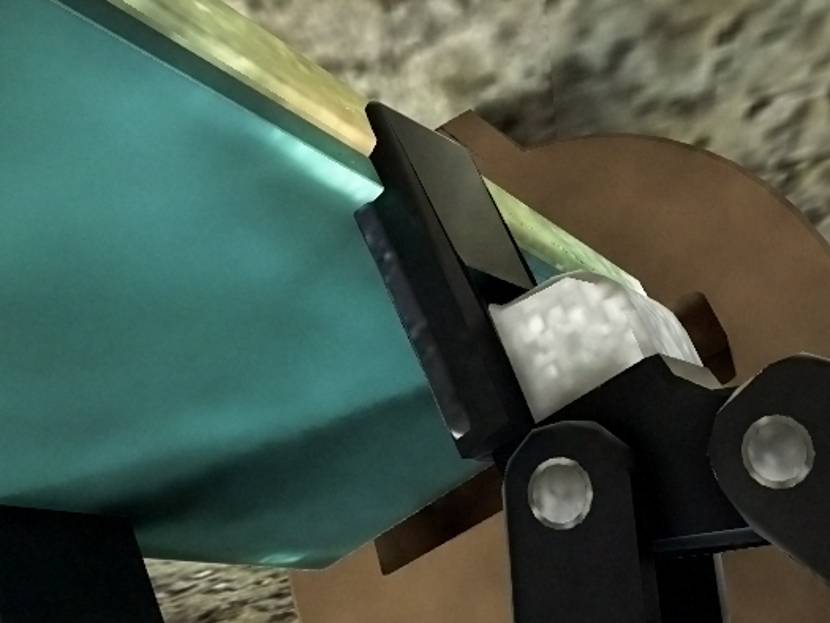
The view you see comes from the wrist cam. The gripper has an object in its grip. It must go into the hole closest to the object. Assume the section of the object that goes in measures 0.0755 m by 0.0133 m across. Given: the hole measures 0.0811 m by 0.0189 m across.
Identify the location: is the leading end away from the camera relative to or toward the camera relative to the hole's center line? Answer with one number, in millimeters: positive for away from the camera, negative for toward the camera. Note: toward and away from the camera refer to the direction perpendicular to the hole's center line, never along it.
-3

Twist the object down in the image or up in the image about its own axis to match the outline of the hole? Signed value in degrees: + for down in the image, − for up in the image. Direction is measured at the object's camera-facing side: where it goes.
1

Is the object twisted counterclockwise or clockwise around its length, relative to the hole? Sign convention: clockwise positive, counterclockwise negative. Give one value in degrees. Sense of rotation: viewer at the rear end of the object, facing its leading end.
-1

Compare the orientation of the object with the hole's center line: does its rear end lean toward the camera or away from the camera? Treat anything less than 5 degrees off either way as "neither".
neither

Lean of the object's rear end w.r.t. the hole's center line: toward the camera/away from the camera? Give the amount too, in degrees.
toward, 1 degree

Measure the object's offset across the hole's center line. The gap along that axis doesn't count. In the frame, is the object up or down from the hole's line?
It's down from the line in the frame.

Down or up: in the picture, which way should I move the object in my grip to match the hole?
up

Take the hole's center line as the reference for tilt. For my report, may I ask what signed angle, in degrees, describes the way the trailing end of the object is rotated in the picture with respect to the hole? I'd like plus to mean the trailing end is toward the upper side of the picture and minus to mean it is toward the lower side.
-3°

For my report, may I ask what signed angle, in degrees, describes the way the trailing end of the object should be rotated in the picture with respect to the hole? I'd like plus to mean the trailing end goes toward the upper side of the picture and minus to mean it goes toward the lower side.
+3°
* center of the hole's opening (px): (536, 436)
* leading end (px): (476, 434)
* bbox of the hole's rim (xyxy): [363, 291, 734, 574]
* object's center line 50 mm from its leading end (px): (263, 373)
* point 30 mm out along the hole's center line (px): (446, 397)
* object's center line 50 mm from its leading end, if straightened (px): (267, 350)
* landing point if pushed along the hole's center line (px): (543, 461)
